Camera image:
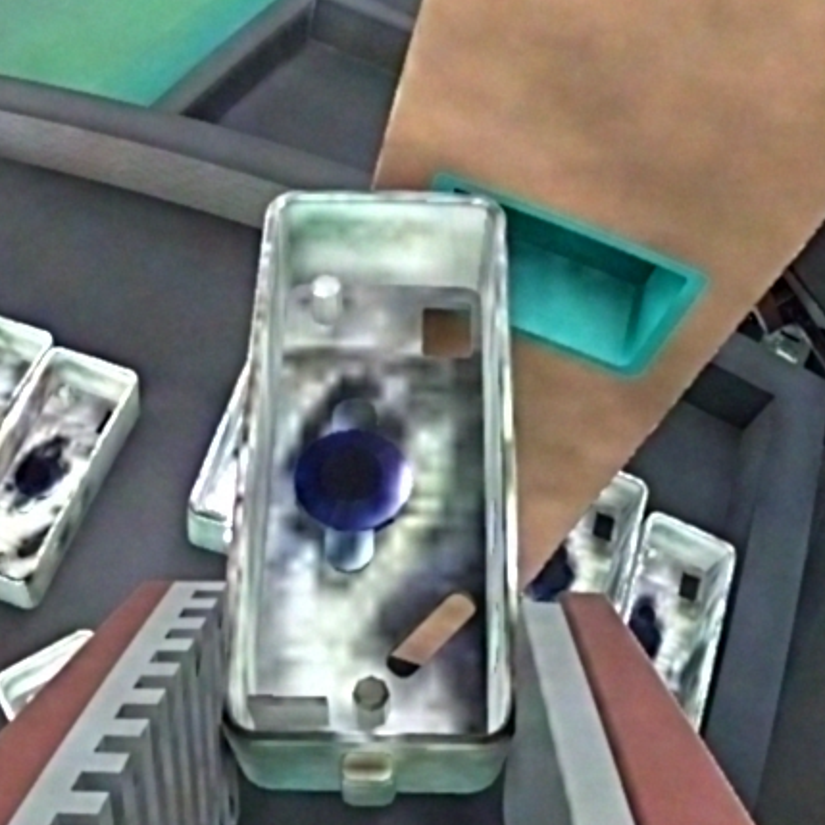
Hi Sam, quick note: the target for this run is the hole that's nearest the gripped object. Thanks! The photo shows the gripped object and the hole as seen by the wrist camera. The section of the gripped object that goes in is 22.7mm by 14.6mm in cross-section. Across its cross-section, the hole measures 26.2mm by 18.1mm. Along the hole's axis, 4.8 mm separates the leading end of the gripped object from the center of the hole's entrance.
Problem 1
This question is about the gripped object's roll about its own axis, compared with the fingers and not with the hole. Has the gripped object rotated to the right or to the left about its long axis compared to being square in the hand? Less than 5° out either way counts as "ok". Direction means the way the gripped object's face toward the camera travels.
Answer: ok

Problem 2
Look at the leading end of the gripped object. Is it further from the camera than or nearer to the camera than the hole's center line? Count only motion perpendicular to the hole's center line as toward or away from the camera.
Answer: Nearer

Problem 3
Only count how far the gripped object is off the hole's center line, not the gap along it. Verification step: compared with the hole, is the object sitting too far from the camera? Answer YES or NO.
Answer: NO

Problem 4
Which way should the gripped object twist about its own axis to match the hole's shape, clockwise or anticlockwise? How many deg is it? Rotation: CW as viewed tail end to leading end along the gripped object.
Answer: 10.3° clockwise

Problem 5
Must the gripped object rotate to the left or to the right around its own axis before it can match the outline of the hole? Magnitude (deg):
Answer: 10.3° right

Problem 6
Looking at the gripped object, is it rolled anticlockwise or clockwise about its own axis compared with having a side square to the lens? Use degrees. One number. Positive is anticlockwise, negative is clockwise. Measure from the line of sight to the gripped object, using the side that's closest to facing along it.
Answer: 1.0

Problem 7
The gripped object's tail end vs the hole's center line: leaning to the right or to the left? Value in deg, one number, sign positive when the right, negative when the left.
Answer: 14.0

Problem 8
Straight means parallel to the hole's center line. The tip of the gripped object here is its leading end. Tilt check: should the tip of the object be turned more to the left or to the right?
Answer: right

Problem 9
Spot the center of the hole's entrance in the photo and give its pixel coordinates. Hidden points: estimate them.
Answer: (546, 282)

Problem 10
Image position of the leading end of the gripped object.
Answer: (386, 231)

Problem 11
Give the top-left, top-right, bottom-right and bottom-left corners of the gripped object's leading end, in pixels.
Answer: (284, 182), (490, 186), (478, 278), (293, 275)

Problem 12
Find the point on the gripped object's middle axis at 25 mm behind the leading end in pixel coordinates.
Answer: (379, 424)

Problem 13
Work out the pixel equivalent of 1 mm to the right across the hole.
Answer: 9.2

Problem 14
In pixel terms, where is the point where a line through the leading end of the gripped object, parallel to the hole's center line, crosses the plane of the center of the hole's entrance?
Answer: (398, 202)

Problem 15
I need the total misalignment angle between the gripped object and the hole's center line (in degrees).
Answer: 14.0
